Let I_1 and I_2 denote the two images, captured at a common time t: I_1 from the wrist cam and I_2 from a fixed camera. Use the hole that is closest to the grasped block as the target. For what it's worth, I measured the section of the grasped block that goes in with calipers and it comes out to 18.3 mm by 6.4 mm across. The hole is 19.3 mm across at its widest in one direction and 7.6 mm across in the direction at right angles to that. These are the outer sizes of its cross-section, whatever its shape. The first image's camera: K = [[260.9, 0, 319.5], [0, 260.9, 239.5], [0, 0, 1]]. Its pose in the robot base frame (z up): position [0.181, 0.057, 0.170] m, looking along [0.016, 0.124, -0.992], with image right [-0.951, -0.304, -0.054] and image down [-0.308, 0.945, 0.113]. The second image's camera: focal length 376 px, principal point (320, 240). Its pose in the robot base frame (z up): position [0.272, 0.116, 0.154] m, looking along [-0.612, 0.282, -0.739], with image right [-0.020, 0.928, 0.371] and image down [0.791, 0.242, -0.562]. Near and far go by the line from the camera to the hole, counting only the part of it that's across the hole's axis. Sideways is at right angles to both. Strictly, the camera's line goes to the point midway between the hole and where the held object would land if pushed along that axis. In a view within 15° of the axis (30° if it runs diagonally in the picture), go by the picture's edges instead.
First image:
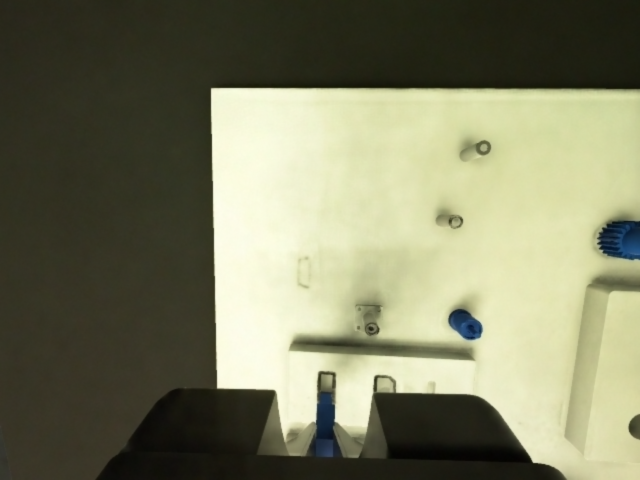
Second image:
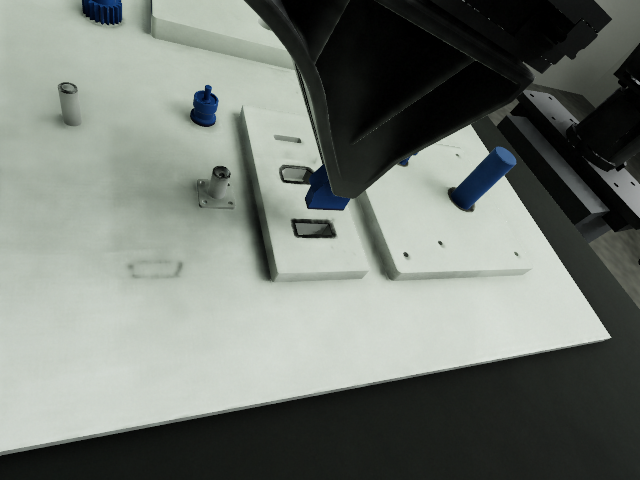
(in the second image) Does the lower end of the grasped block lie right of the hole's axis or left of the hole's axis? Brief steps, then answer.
Leading end at (324, 204), hole at (314, 228)
Gap along the axis ≈ 19.0 mm
Pushed straight in, it lands at (309, 228)
Its miss has a component of 3.8 px left
Scale that way ≈ 1.99 px/mm
Offset = 3.8 / 1.99 = 1.9 mm
Answer: Left
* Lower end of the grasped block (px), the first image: (325, 407)
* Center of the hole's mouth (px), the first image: (326, 388)
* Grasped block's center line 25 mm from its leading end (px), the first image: (324, 446)
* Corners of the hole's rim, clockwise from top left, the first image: (320, 374), (332, 374), (331, 402), (320, 402)
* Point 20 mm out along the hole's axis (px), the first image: (325, 412)
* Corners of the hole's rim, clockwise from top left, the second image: (294, 222), (329, 223), (332, 235), (298, 234)
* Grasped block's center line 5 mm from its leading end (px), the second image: (328, 197)
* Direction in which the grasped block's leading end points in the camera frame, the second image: [-0.34, 0.57, 0.74]
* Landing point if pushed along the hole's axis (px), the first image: (326, 385)

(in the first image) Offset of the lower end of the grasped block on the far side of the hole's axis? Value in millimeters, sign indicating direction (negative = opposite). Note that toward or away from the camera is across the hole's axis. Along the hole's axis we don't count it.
-2.4
